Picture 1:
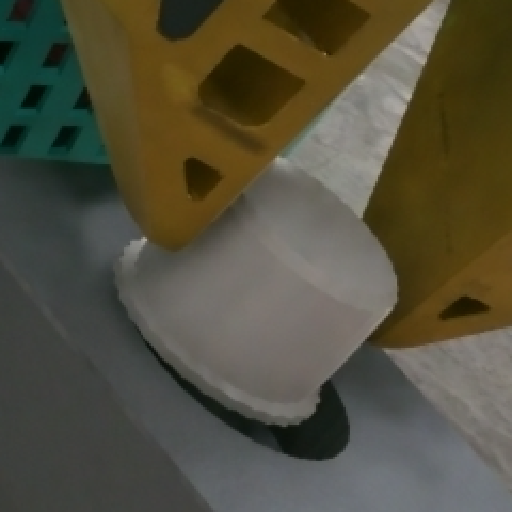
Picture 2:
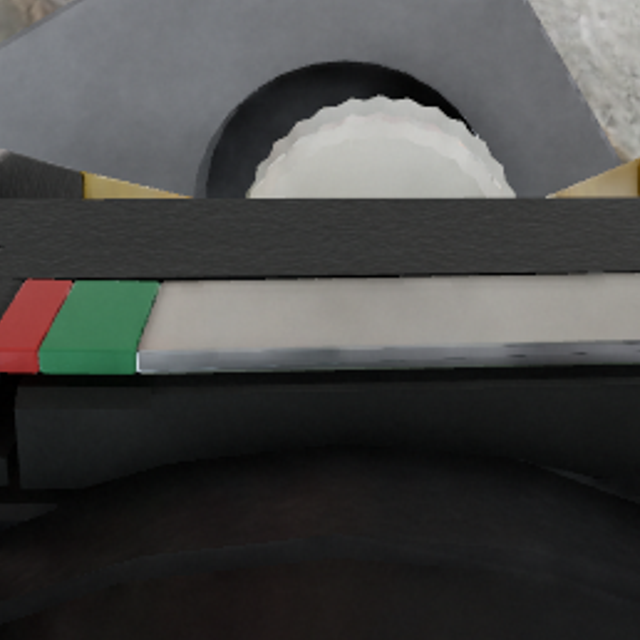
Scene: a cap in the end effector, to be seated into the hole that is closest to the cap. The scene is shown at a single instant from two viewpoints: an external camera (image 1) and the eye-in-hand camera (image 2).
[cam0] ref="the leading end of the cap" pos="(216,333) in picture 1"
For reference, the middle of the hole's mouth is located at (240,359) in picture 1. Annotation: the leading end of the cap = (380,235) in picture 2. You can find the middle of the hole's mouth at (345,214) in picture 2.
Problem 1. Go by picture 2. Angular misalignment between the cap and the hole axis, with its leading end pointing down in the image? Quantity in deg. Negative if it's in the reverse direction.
1
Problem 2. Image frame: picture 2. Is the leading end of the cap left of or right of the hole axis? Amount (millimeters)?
4 mm right
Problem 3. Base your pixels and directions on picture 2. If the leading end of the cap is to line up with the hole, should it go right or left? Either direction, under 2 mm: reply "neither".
Left
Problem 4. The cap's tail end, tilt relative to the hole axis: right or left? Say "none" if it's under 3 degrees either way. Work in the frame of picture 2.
none
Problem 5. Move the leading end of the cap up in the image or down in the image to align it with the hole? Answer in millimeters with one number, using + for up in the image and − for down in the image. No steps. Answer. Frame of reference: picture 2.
2
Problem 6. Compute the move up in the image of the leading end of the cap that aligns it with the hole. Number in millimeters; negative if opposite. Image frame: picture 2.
2
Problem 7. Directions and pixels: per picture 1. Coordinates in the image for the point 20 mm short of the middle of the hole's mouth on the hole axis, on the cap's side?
(332,250)
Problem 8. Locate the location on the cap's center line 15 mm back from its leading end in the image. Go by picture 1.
(285,253)
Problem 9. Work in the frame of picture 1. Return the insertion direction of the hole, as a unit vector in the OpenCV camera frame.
[-0.61, 0.70, 0.38]
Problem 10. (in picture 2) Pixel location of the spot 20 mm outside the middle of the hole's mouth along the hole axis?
(340,245)
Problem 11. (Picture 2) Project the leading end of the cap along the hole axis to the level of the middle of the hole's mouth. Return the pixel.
(380,233)
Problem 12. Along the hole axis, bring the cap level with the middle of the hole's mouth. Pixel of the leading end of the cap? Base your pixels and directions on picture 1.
(212,338)
